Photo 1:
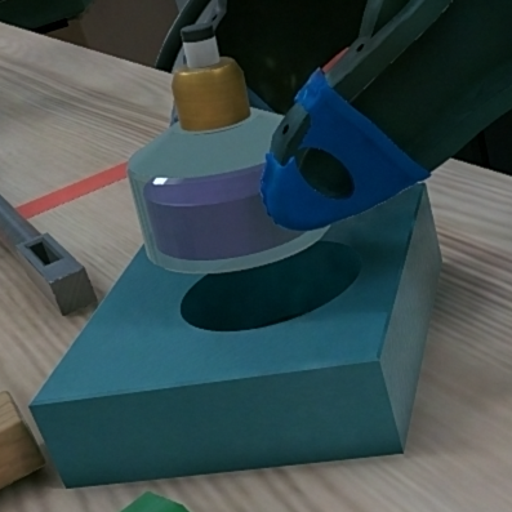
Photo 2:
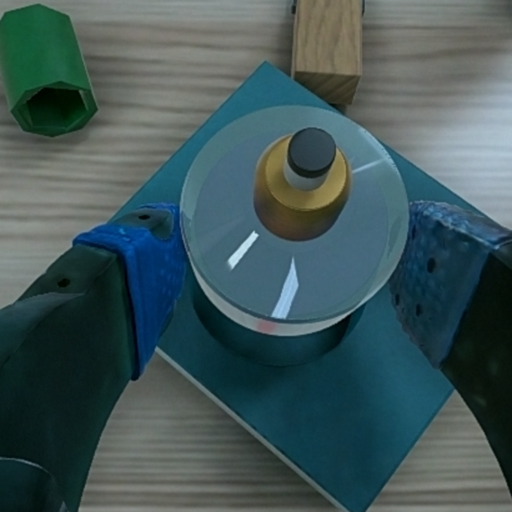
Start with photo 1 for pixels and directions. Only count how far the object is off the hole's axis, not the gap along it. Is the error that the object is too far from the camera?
No

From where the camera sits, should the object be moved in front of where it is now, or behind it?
behind

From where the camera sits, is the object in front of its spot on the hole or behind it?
in front

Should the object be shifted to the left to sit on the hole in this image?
No

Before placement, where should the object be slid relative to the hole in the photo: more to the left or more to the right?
It should be slid more to the right.

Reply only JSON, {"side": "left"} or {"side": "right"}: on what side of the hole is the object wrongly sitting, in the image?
{"side": "left"}

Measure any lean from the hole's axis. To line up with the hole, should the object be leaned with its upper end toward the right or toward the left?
Its upper end should be leaned toward the left.

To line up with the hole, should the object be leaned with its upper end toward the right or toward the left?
Its upper end should be leaned toward the left.
